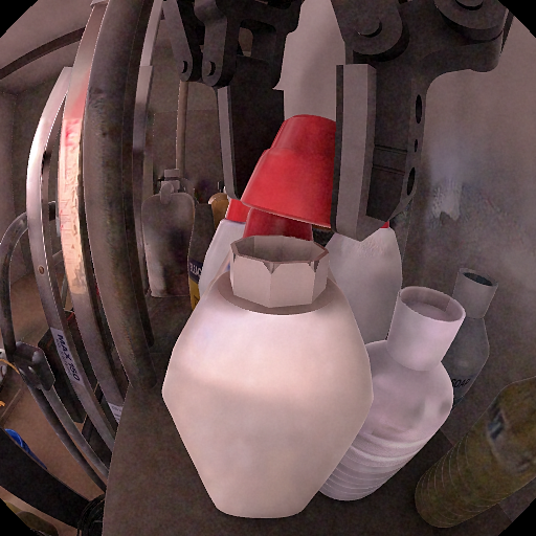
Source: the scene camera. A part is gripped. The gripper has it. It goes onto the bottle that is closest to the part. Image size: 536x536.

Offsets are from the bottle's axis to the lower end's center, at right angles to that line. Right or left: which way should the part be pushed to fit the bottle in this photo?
It should be pushed to the left.
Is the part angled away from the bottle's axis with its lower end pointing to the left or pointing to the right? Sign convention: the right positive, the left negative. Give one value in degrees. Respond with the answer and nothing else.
-10
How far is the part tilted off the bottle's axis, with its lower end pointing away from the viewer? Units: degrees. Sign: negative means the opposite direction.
-5
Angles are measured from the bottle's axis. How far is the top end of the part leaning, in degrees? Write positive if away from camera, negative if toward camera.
+5°
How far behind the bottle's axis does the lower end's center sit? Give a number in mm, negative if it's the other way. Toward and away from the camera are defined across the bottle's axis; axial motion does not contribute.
5.8
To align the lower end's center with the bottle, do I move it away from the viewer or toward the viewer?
toward
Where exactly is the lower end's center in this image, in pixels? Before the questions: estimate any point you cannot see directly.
(298, 215)
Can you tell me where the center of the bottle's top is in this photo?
(278, 246)
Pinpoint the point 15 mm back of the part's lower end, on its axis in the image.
(309, 166)
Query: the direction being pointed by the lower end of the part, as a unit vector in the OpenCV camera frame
[-0.22, 0.93, 0.30]
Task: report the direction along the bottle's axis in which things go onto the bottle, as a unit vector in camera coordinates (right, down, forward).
[-0.04, 0.93, 0.37]
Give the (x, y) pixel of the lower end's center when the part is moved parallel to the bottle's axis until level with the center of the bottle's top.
(296, 242)
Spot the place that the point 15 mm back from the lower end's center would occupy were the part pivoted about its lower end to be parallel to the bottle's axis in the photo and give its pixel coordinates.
(301, 164)
